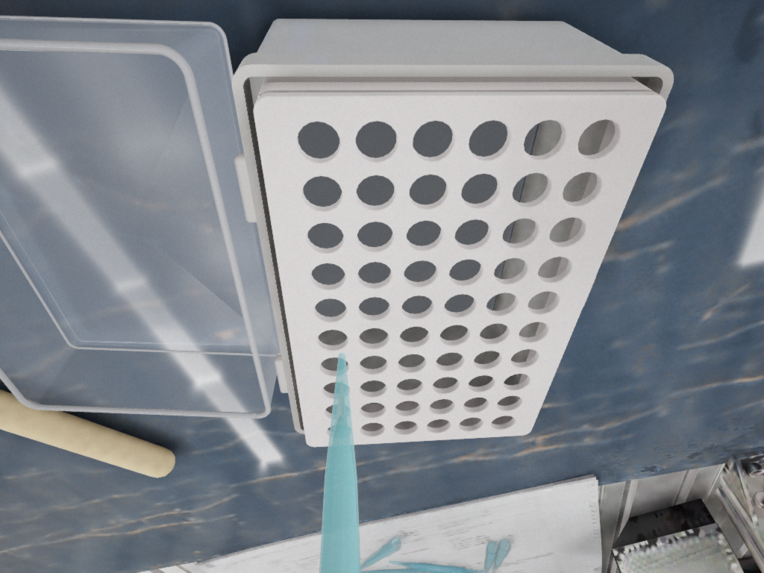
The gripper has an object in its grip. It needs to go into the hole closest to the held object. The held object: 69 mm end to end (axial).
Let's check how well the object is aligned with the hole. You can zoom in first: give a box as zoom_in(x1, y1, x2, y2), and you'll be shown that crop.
zoom_in(250, 300, 420, 470)
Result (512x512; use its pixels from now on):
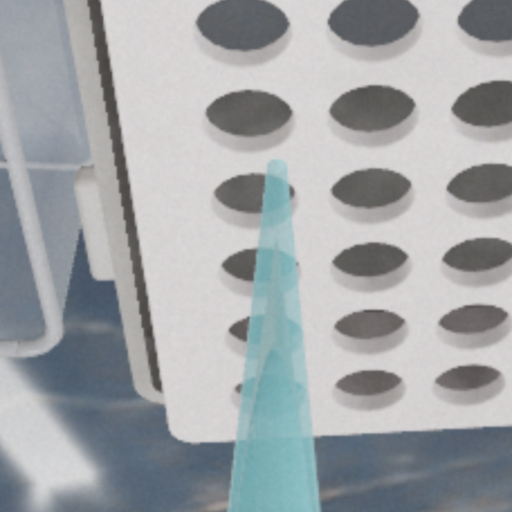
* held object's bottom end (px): (277, 165)
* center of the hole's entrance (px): (249, 123)
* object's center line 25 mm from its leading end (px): (274, 447)

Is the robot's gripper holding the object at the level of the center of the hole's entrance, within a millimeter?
no
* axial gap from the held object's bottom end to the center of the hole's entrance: 7 mm
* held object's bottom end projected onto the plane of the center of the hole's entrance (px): (276, 106)

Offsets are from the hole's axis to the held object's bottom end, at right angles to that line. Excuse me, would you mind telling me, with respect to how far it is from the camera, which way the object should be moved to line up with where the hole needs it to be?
Farther from the camera

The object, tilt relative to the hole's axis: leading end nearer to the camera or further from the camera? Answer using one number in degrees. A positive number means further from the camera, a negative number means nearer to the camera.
0
